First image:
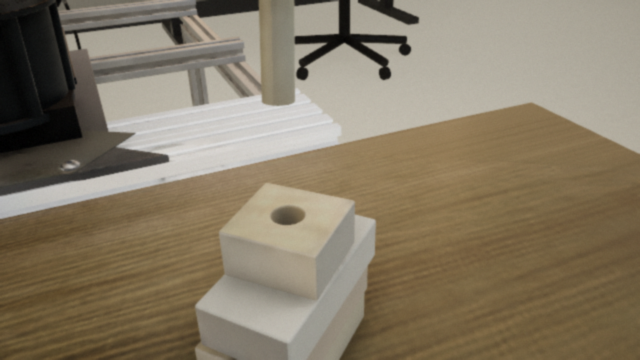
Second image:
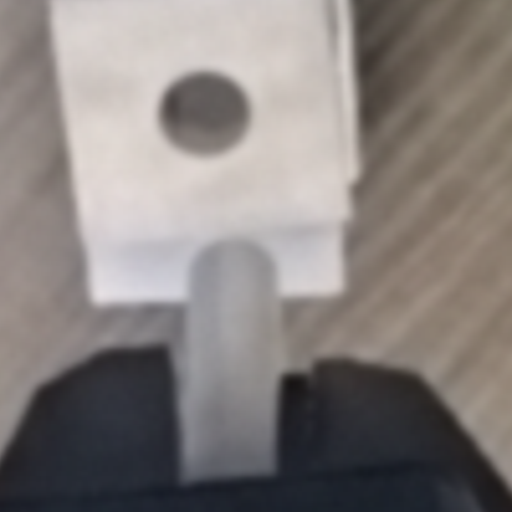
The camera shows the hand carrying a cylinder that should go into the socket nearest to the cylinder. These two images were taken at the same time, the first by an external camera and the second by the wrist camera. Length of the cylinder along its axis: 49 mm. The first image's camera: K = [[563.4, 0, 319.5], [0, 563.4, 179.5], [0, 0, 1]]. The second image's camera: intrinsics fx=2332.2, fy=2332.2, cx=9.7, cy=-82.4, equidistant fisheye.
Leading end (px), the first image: (278, 101)
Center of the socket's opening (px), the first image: (287, 214)
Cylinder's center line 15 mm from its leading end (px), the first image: (277, 43)
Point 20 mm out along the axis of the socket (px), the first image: (283, 152)
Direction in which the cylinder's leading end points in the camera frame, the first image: [-0.01, 0.92, 0.39]
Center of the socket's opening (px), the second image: (204, 115)
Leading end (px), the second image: (232, 277)
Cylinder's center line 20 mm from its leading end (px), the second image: (237, 399)
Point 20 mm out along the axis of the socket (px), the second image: (201, 189)
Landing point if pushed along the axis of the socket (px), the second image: (234, 146)
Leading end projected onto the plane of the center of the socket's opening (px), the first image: (285, 205)
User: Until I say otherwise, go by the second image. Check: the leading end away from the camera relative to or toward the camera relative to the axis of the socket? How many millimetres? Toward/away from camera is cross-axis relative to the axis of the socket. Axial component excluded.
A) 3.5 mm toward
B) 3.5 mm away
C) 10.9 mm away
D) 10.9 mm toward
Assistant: B
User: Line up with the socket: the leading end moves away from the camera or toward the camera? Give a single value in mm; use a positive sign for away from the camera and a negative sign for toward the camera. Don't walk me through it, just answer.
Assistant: -3.5
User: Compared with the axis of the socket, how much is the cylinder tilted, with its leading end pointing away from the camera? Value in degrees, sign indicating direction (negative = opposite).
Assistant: -7
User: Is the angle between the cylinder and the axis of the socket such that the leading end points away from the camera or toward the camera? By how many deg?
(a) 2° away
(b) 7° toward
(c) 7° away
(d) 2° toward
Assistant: b
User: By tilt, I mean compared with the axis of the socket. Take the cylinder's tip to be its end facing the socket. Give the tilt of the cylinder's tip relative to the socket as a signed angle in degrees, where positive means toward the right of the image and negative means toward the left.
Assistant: -2°
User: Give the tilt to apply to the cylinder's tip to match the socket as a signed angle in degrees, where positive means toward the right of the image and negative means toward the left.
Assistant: +2°
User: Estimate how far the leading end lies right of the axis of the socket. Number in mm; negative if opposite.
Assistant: 3.4
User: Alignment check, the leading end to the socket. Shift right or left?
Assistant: Left
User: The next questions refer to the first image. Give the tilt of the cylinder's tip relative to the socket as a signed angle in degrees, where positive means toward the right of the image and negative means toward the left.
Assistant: -3°
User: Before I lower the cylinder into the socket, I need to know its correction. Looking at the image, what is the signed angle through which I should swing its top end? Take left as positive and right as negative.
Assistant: 3°
